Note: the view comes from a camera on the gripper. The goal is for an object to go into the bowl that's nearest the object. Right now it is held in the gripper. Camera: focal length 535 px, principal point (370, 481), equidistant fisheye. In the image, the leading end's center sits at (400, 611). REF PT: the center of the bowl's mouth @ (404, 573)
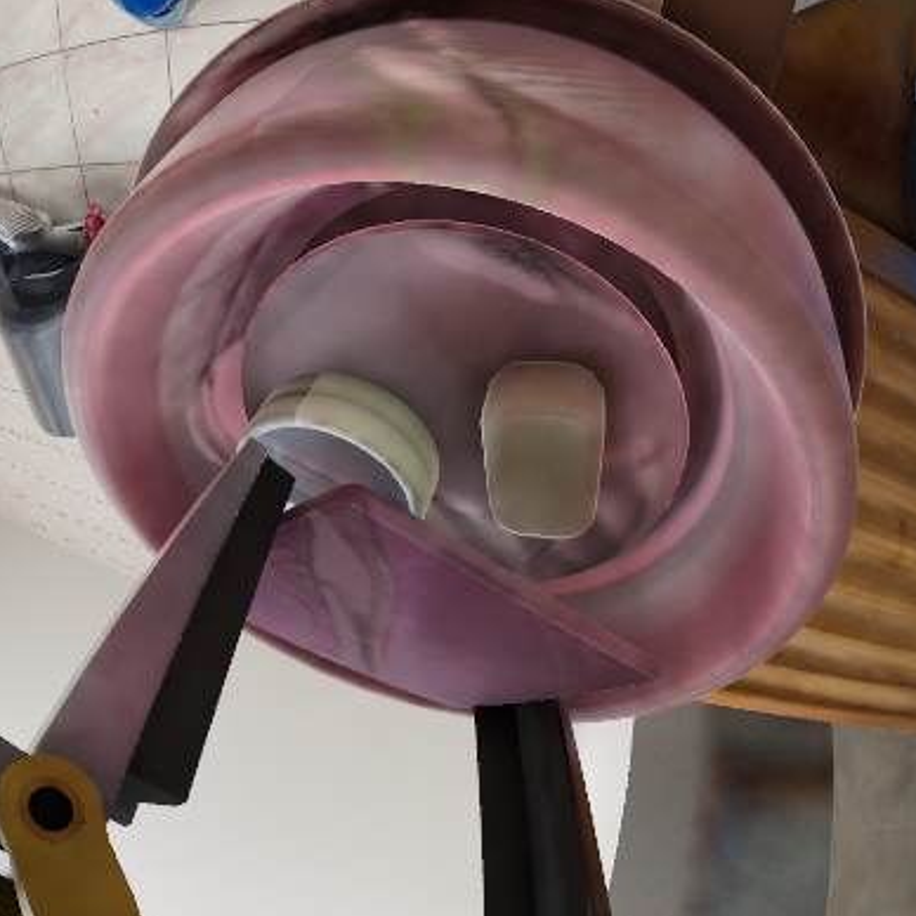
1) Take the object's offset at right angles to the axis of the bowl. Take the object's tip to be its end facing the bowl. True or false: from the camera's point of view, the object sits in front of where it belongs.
False
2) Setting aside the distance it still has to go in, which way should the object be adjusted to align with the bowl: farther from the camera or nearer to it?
Nearer
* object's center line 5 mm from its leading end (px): (393, 631)
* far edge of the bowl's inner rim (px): (368, 686)
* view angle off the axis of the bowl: 59°
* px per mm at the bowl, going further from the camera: 2.6
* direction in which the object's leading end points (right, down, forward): [0.31, -0.72, 0.62]
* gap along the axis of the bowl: 1.9 mm
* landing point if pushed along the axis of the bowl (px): (402, 604)
